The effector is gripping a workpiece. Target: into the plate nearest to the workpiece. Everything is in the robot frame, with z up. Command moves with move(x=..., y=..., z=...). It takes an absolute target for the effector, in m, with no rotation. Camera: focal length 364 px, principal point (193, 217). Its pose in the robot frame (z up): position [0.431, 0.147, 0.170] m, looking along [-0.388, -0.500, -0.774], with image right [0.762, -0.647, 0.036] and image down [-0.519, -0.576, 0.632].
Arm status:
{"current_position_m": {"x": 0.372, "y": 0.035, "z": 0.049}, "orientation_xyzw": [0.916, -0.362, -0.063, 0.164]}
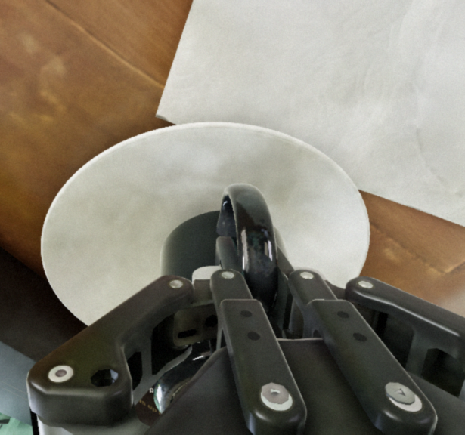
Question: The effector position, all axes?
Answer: {"x": 0.372, "y": 0.035, "z": 0.049}

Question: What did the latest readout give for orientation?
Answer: [0.916, -0.362, -0.063, 0.164]

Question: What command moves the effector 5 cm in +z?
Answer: move(x=0.372, y=0.035, z=0.099)
